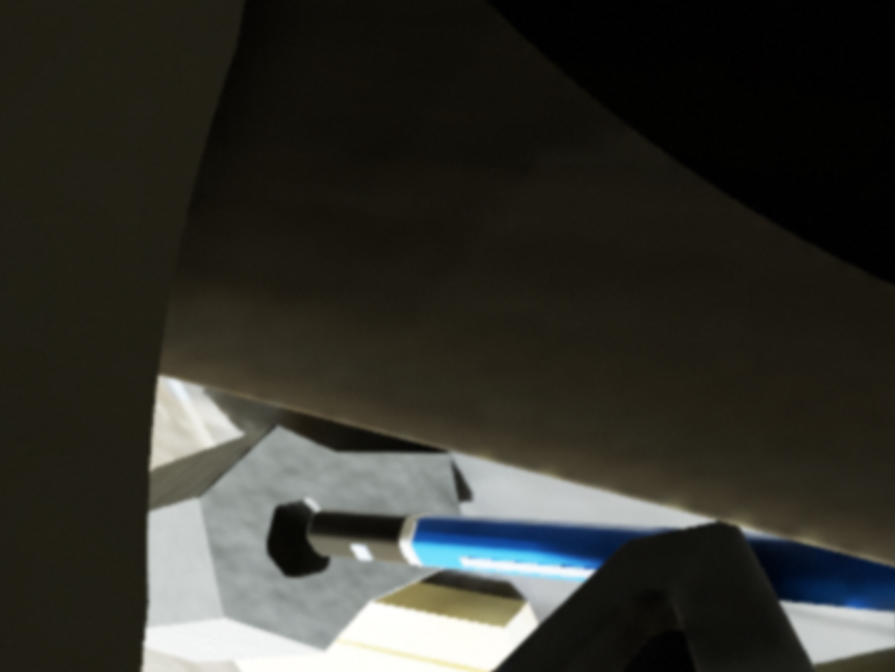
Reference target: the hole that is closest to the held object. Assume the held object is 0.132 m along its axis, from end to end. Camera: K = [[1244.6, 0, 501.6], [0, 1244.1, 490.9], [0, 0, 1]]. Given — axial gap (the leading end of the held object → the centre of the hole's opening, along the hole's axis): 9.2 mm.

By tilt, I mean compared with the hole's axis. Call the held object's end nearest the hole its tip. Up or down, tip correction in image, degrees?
Down 10.4°

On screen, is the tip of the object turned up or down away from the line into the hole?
up

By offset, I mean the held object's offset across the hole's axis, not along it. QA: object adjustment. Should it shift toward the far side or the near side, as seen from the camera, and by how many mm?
Far side, 1.5 mm

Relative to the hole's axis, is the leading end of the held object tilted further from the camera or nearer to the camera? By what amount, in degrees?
nearer, 6.4°
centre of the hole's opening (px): (301, 538)
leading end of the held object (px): (320, 531)
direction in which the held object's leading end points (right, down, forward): [-0.73, -0.03, 0.68]
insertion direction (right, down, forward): [-0.63, 0.13, 0.77]
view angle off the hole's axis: 30.5°
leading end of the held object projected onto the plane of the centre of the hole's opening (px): (292, 537)
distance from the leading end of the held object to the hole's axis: 1.7 mm
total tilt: 12.2°
